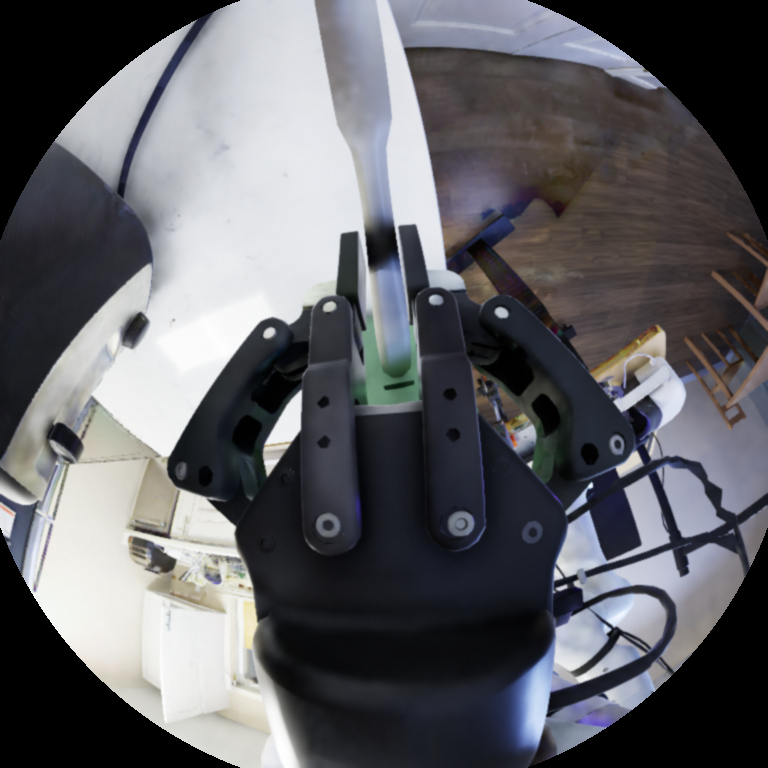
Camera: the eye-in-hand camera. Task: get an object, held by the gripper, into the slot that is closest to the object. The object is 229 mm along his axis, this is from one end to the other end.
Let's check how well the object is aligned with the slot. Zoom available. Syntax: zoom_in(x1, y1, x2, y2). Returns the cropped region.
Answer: zoom_in(330, 280, 480, 430)
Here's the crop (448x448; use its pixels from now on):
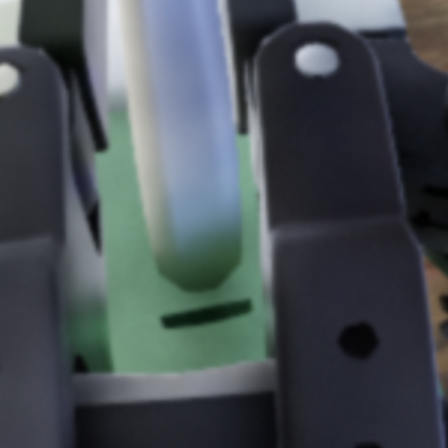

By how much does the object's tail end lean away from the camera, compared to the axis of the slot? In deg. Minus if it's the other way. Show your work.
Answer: If it were straight, the object would be seen about 44° from end-on
It's seen about 43° from end-on
Its tail end leans 44 - 43 = 1° towards the camera, so its leading end points away from the camera
=> -1

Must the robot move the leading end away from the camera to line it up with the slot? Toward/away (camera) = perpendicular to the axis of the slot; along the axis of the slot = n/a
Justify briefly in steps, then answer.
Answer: Leading end at [201, 287], slot at [206, 315]
Gap along the axis ≈ 2.3 mm
Pushed straight in, it lands at [203, 295]
Its miss has a component of 20.5 px away from the camera
Scale that way ≈ 3.75 px/mm
Offset = 20.5 / 3.75 = 5.5 mm
=> No

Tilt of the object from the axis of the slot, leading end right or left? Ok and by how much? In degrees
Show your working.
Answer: Leading end at [201, 287]
50 mm back along its center line: [175, 70]
If it were straight, that would be at [144, 74]
The difference has a component of 31.1 px right
At about 6.38 px/mm, that's 31.1 / 6.38 = 4.9 mm
Its tail end leans asin(4.9 / 50) = 6° that way, so its leading end points left
=> Left, 6°

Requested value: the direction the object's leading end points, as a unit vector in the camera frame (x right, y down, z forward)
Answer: [0.11, 0.66, 0.74]

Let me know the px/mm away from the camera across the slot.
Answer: 3.8
